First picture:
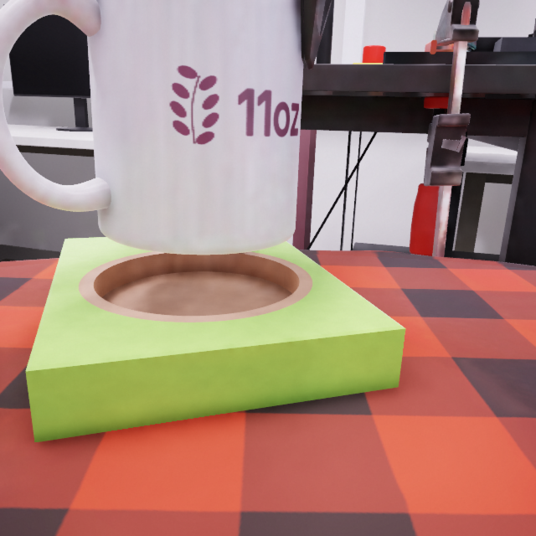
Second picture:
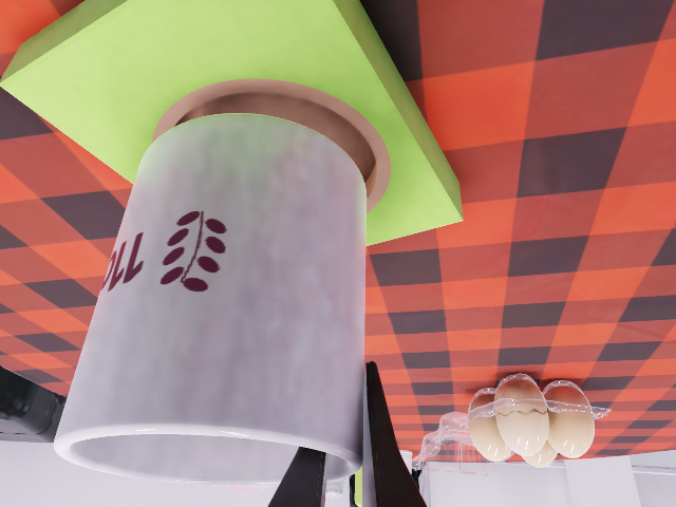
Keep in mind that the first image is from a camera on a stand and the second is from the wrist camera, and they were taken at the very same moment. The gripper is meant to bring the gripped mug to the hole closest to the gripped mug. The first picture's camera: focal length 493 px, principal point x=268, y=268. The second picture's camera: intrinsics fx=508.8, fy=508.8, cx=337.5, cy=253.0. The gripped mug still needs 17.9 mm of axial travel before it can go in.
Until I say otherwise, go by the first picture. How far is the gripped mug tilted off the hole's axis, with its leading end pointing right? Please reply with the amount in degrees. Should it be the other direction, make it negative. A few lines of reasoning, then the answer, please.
Leading end at x=199, y=230
50 mm back along its center line: x=200, y=111
If it were straight, that would be at x=198, y=111
The difference has a component of 2.3 px right
At about 2.48 px/mm, that's 2.3 / 2.48 = 0.9 mm
Its rear end leans asin(0.9 / 50) = 1° that way, so its leading end points left
Answer: -1

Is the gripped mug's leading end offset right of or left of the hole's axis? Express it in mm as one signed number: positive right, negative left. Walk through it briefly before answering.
Leading end at x=199, y=230, hole at x=199, y=277
Gap along the axis ≈ 17.9 mm
Pushed straight in, it lands at x=200, y=269
Its miss has a component of 0.7 px right
Scale that way ≈ 2.3 px/mm
Offset = 0.7 / 2.3 = 0.3 mm
Answer: 0.3

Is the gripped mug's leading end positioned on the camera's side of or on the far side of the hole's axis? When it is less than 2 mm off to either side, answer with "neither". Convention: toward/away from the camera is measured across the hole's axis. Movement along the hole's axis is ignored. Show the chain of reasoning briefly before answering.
The first picture: leading end at x=199, y=230, hole at x=199, y=277
The second picture: leading end at x=255, y=191, hole at x=272, y=173
Let g be the gap along the axis, d the offset away from the first picture's camera, and s the offset to the right in the first picture
s ≈ 0.3 mm
In the first picture it looks 20.4 mm out along the axis: 0.95 g + 0.32 d = 20.4
In the second picture it looks 7.7 mm out along the axis: 0.77 g - 0.55 d - 0.33 s = 7.7
Solving: g = 17.8 mm, d = 10.8 mm
Answer: Far side

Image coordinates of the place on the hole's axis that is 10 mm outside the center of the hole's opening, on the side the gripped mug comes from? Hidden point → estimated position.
x=199, y=254

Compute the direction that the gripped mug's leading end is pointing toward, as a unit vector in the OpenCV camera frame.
[-0.05, 0.95, 0.31]

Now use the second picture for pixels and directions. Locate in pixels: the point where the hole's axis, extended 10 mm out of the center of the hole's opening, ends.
x=269, y=192

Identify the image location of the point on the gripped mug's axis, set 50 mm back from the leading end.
x=239, y=312

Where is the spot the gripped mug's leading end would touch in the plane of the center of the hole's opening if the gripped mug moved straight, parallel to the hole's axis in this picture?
x=261, y=155

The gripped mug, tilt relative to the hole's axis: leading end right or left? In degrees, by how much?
Left, 1°
